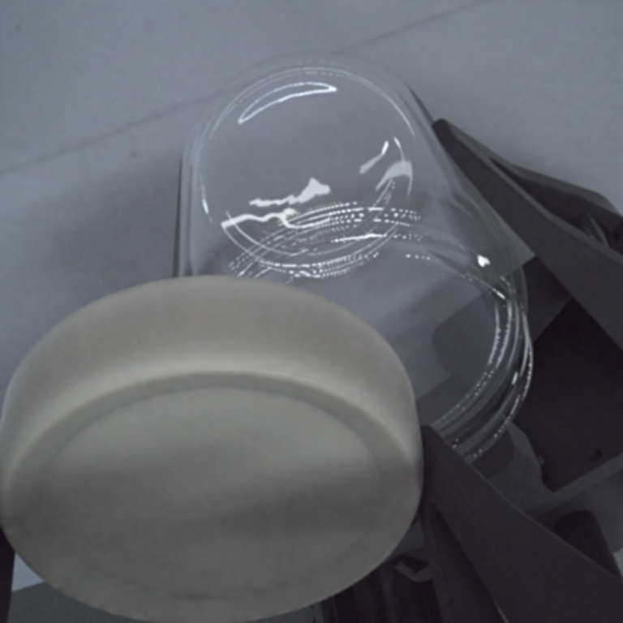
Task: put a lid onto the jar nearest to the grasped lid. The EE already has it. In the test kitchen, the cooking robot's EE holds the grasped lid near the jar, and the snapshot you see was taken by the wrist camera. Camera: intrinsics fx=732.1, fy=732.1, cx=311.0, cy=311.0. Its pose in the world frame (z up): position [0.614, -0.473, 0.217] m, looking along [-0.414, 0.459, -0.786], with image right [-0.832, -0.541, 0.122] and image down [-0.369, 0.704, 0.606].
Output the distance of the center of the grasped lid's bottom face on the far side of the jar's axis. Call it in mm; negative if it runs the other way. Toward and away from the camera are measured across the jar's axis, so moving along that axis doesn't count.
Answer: 2.1

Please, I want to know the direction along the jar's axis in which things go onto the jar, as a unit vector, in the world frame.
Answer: [0.00, 0.00, -1.00]

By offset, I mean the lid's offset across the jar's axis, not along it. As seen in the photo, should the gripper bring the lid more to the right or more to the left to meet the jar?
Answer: It should bring it more to the right.

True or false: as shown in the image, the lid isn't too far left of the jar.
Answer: False

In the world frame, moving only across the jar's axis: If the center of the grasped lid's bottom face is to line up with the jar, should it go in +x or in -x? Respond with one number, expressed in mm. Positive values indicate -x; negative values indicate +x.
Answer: 24.5

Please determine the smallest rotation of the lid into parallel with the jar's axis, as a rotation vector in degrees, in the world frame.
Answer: [1, 0, 0]

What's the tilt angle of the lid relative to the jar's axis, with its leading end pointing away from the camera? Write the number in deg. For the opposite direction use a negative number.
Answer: -0.8

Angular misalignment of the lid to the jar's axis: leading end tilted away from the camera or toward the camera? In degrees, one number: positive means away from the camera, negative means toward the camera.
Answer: -0.8

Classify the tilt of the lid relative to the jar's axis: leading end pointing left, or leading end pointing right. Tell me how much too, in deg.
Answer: right, 1.1°
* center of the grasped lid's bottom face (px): [216, 438]
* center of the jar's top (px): [366, 397]
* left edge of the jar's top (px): [194, 423]
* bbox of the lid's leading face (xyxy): [3, 274, 413, 554]
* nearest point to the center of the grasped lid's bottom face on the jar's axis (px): [369, 408]
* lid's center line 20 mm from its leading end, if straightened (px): [218, 517]
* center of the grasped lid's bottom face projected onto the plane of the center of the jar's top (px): [216, 427]
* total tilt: 1.3°
